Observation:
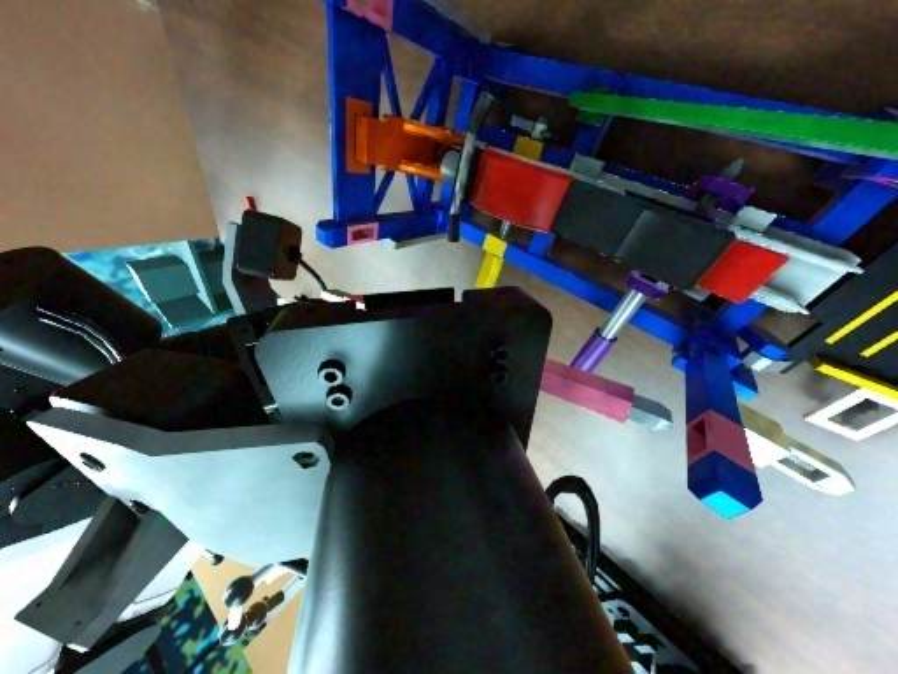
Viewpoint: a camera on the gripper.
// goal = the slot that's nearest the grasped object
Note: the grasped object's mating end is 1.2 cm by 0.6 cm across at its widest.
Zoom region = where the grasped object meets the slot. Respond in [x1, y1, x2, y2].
[490, 310, 710, 530]
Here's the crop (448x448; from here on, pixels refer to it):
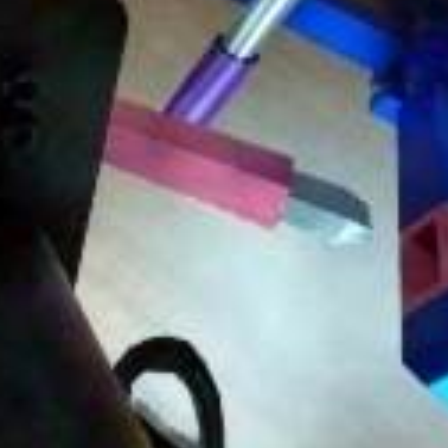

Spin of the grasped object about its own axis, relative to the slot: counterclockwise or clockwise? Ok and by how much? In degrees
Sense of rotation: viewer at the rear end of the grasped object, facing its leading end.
10° counterclockwise

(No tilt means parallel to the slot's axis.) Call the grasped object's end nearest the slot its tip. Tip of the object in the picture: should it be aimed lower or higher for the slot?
lower

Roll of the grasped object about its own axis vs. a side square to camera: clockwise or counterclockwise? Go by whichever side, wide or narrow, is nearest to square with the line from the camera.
clockwise

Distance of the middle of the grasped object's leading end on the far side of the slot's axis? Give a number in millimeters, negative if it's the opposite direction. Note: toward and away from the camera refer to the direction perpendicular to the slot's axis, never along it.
-2.6

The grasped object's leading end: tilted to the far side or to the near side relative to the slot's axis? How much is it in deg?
6° to the near side

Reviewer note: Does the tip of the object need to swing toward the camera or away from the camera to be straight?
The tip needs to swing 6° away from the camera.
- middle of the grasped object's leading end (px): [367, 224]
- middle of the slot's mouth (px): [424, 257]
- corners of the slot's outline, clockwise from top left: [409, 239], [436, 220], [441, 279], [410, 298]
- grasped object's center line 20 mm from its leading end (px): [246, 179]
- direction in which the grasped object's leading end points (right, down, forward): [0.82, 0.30, -0.49]
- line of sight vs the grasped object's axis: 78°
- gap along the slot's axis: 10.5 mm
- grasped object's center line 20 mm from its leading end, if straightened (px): [259, 159]
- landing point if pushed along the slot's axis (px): [429, 263]
